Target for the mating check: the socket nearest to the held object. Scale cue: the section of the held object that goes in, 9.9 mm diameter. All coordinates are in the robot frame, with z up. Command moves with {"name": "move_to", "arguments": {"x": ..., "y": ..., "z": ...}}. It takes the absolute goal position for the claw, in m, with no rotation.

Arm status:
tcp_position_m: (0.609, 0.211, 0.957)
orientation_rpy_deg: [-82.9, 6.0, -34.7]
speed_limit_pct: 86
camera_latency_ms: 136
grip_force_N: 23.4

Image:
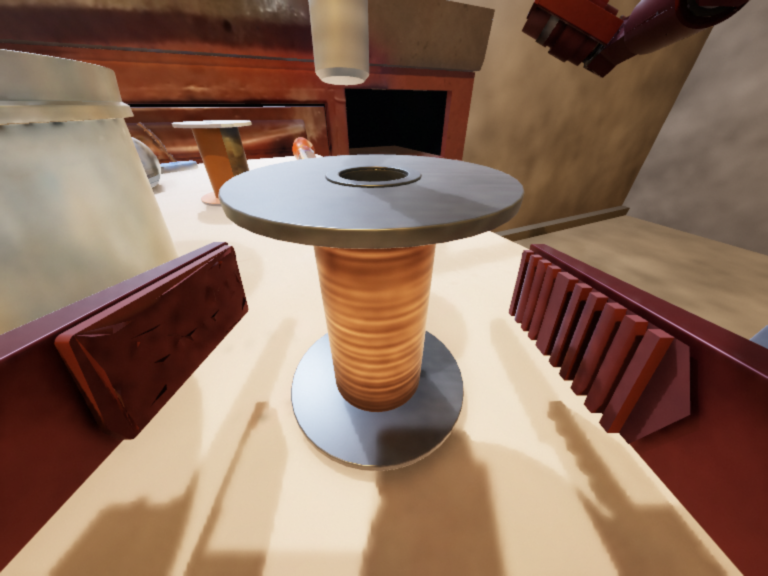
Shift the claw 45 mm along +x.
{"name": "move_to", "arguments": {"x": 0.654, "y": 0.211, "z": 0.957}}
